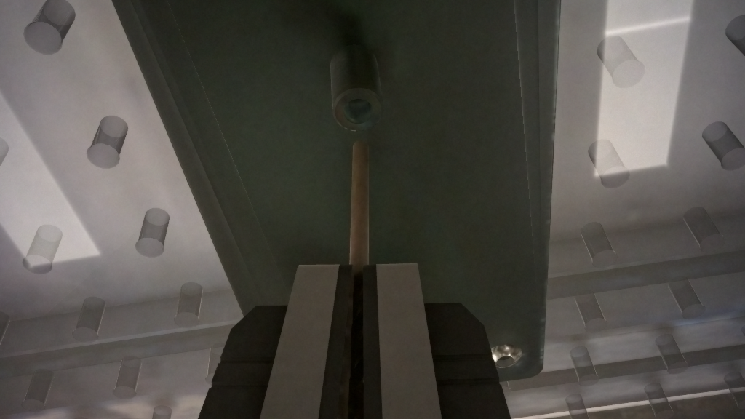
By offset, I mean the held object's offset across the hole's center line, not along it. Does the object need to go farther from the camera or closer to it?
Closer to the camera, by 5.1 mm.
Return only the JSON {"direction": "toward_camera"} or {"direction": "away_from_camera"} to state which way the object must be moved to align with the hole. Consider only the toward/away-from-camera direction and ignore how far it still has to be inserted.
{"direction": "toward_camera"}
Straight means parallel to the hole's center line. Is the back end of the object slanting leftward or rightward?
It slants leftward.
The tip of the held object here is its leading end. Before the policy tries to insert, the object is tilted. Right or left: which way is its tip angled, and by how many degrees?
Right, 4 degrees
